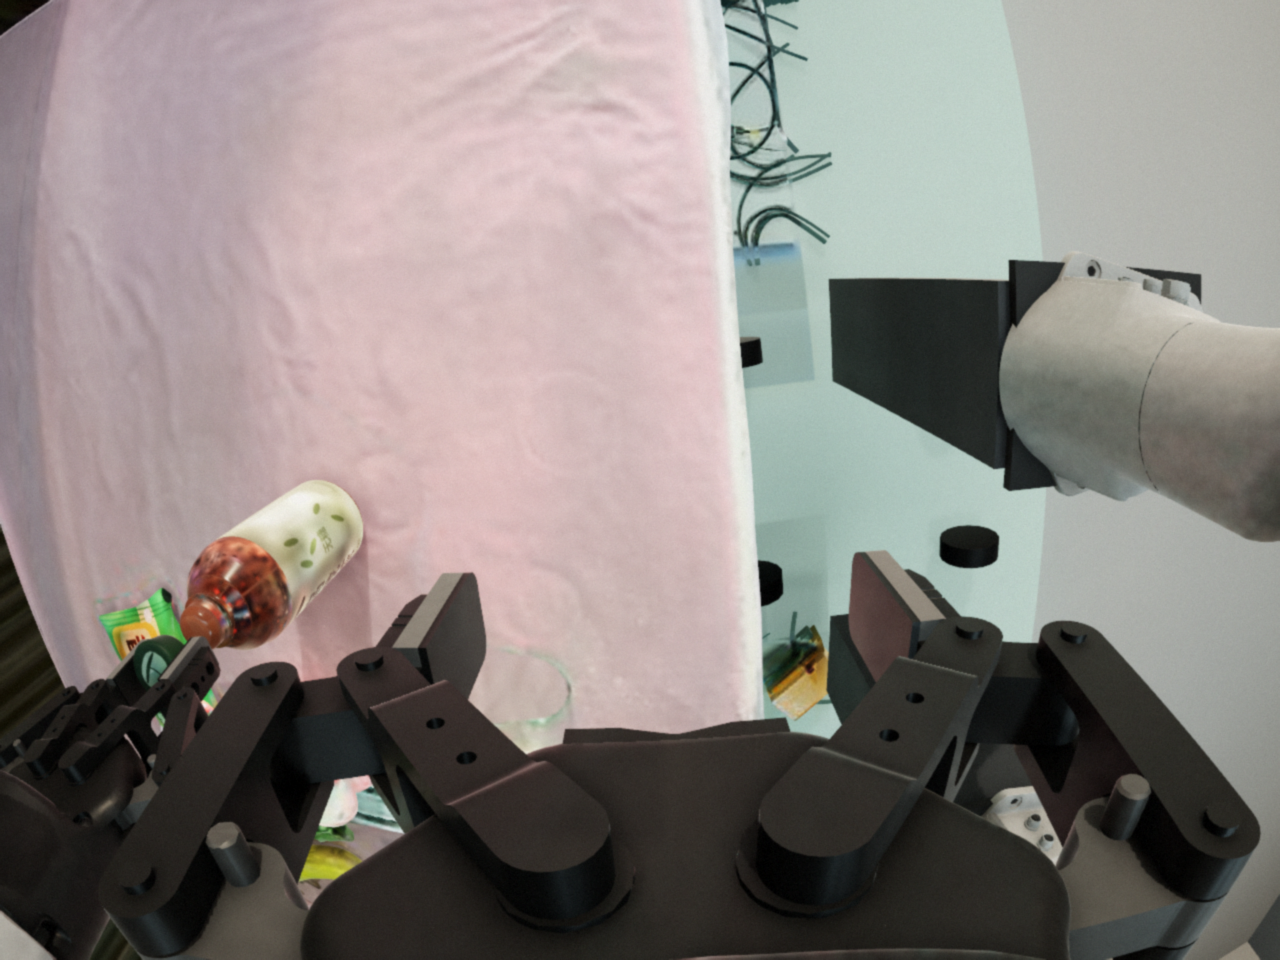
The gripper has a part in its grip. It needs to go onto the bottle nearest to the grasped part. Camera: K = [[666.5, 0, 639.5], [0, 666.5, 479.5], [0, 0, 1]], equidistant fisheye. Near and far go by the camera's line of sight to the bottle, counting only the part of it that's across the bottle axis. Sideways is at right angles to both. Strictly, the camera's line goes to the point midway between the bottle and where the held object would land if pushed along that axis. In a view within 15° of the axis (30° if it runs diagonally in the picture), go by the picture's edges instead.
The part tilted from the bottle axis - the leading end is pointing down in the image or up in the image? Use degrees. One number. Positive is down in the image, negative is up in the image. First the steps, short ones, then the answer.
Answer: Leading end at [173, 663]
10 mm back along its center line: [161, 668]
If it were straight, that would be at [163, 673]
The difference has a component of 4.5 px up in the image
At about 2.07 px/mm, that's 4.5 / 2.07 = 2.2 mm
Its rear end leans asin(2.2 / 10) = 13° that way, so its leading end points down in the image
So: 13
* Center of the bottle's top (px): [194, 633]
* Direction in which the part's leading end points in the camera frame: [0.00, -0.03, 1.00]
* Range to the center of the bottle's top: 37.4 cm
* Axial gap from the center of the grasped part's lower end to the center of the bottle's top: 23.9 mm
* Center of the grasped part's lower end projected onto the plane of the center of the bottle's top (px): [198, 640]
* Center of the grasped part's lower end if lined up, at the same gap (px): [169, 656]
